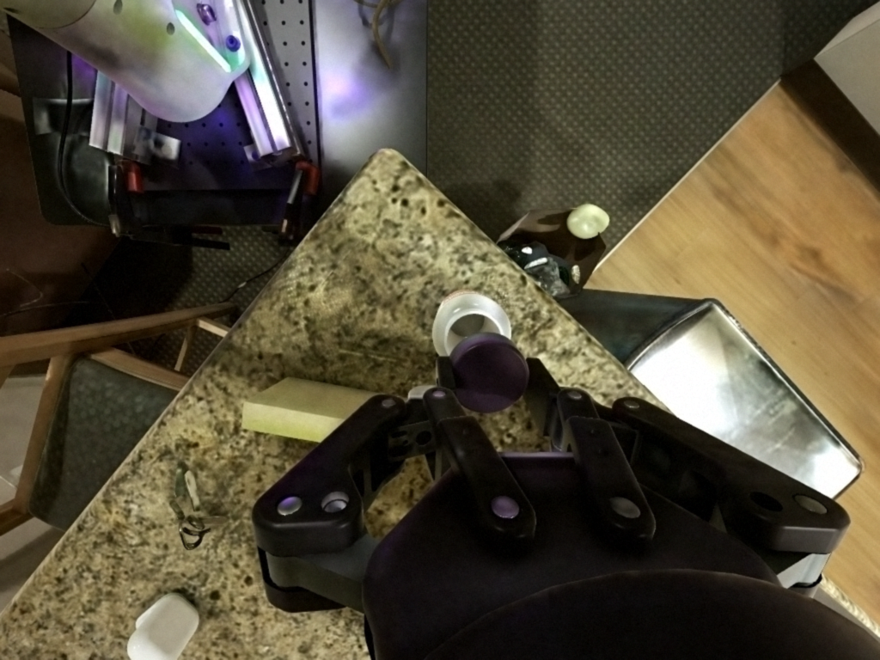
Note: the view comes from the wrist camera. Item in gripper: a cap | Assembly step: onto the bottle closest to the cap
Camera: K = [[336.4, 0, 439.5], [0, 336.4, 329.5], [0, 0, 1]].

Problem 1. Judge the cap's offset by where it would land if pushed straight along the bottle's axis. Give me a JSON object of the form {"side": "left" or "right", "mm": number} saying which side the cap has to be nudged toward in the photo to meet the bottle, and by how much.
{"side": "left", "mm": 4.3}
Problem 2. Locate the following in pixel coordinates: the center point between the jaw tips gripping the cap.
(485, 373)
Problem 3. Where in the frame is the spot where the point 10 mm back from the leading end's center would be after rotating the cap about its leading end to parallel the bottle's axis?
(486, 372)
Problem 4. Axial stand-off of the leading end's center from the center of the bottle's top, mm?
Hard to tell when looking along the axis: probably 7 to 27 mm. A look from the side would help.
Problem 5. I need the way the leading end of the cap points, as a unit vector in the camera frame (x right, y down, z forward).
[-0.05, -0.33, 0.94]
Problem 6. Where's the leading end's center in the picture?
(484, 367)
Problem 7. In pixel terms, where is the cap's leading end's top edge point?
(486, 331)
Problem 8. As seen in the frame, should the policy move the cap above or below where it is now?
Above
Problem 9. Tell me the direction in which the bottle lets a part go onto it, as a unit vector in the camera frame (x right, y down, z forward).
[0.03, -0.16, 0.99]
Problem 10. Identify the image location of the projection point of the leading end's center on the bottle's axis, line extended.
(476, 347)
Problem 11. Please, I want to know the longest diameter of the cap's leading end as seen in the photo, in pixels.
76
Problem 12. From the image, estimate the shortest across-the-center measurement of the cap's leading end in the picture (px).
68
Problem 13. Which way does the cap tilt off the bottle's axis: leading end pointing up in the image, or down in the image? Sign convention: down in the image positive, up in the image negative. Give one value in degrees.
-10
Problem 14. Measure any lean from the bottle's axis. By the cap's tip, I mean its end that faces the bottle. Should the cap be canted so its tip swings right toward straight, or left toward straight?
Right
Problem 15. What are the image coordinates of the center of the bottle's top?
(474, 340)
